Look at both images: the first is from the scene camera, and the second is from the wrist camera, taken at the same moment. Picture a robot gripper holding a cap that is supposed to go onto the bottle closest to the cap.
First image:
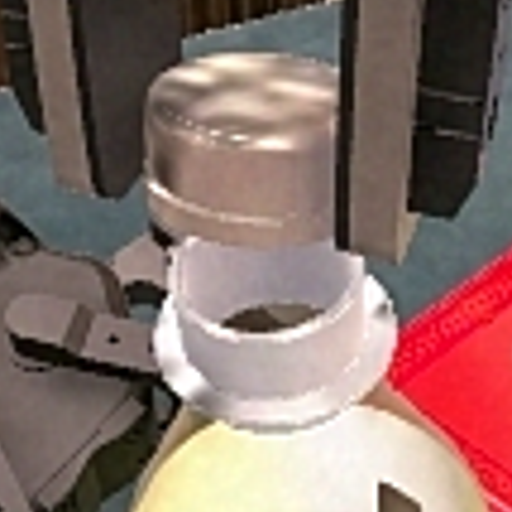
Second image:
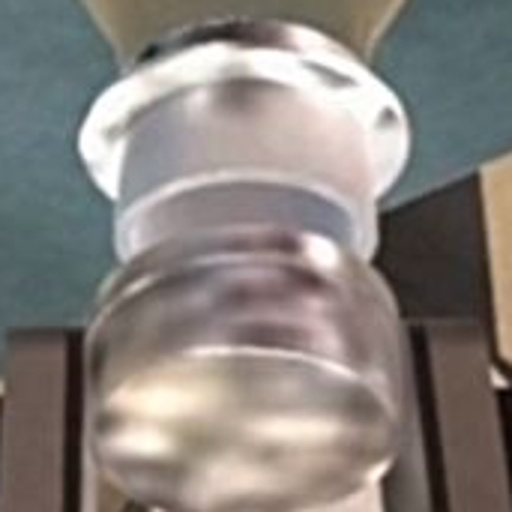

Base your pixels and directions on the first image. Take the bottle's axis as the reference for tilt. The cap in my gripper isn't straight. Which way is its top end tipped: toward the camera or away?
Away from the camera.
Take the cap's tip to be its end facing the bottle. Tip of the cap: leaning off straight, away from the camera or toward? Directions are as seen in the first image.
Toward
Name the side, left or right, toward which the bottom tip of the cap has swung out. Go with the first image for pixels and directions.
left
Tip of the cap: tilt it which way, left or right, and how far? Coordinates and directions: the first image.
6° to the right
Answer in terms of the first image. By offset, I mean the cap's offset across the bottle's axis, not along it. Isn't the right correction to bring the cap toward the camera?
Yes
